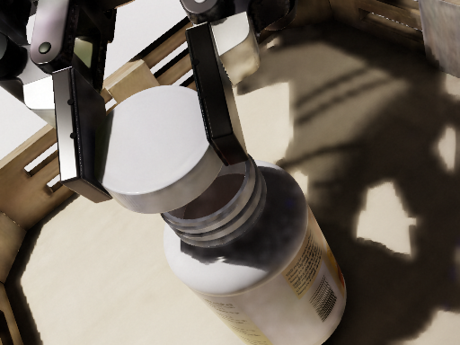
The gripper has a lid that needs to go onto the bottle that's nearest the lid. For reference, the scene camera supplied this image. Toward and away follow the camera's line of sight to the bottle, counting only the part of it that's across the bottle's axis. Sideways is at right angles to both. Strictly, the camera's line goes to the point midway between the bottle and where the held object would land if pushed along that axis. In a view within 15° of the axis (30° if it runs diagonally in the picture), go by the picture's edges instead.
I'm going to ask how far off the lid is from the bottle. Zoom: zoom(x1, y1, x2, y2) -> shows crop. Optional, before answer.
zoom(50, 60, 290, 300)
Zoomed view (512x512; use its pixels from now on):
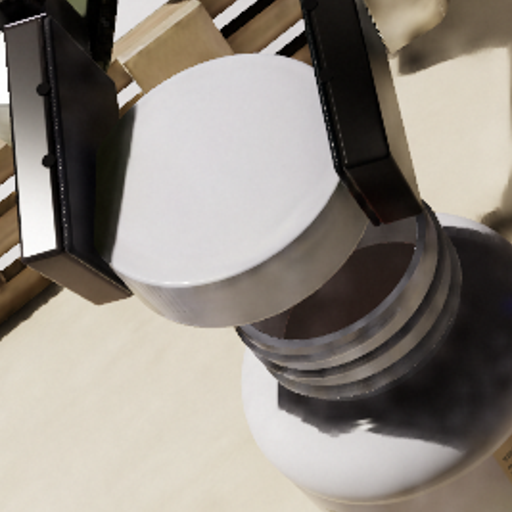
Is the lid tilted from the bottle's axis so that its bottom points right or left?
left
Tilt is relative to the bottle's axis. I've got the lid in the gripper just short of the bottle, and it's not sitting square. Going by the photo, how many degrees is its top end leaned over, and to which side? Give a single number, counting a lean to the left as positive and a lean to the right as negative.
-2°
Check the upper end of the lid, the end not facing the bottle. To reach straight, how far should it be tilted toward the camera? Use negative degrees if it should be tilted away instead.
-8°
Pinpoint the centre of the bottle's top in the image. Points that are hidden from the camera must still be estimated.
(323, 254)
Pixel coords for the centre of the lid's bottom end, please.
(244, 207)
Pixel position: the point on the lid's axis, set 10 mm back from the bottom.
(217, 167)
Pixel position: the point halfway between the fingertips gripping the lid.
(229, 245)
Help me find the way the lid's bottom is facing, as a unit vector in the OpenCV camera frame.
[0.28, 0.54, 0.80]
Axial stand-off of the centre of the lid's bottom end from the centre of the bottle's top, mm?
16 mm
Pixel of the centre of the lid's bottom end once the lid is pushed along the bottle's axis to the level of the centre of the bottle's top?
(293, 271)
